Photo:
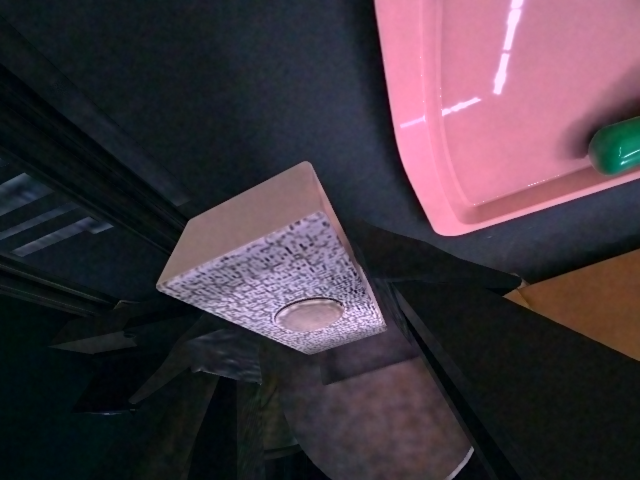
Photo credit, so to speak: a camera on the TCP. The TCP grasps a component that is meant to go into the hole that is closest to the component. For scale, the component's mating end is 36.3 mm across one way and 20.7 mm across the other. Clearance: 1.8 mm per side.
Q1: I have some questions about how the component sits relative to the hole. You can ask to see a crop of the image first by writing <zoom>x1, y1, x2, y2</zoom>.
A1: <zoom>220, 180, 500, 460</zoom>
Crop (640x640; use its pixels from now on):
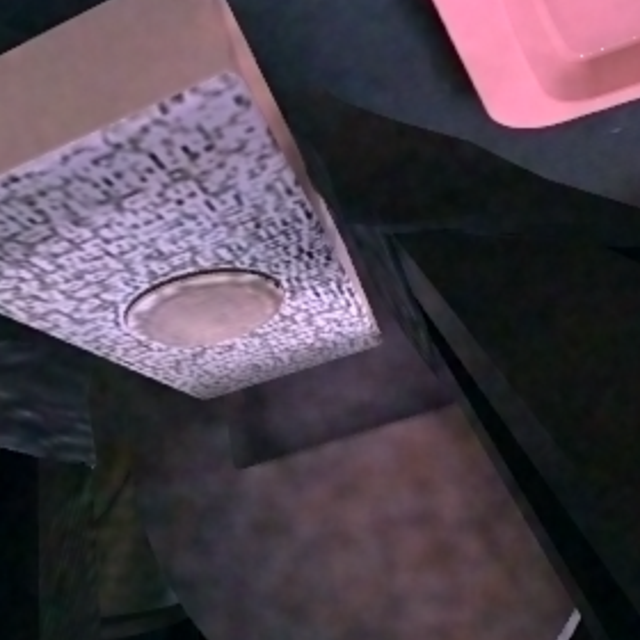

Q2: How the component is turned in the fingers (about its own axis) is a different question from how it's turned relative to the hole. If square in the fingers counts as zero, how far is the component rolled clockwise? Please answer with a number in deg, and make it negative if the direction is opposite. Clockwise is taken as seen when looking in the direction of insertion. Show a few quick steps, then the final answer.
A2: Across its leading end, its midline runs from (197, 346) to (363, 290)
Square in the fingers, that would run from (197, 350) to (361, 286)
So it's rolled about 2° clockwise
Answer: 2

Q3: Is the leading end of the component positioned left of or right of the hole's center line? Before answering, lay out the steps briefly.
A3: Leading end at (277, 319), hole at (318, 361)
Gap along the axis ≈ 1.4 mm
Pushed straight in, it lands at (279, 321)
Its miss has a component of 35.0 px left
Scale that way ≈ 4.97 px/mm
Offset = 35.0 / 4.97 = 7.0 mm
Answer: left

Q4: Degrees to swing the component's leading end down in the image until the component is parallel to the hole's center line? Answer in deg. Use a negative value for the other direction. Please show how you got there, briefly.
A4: Leading end at (277, 319)
50 mm back along its center line: (150, 191)
If it were straight, that would be at (146, 189)
The difference has a component of 2.6 px down in the image
At about 6.85 px/mm, that's 2.6 / 6.85 = 0.4 mm
Its tail end leans asin(0.4 / 50) = 0° that way
Answer: 0

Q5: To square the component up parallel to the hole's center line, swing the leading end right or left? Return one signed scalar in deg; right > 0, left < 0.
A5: 1

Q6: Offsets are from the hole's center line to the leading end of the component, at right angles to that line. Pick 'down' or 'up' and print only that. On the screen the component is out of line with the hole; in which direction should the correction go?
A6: down

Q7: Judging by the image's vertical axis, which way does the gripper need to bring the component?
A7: Down
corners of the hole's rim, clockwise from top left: (213, 332), (392, 265), (460, 401), (234, 471)
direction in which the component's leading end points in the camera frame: [0.39, 0.61, 0.69]
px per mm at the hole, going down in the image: 5.9
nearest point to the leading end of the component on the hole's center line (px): (316, 360)
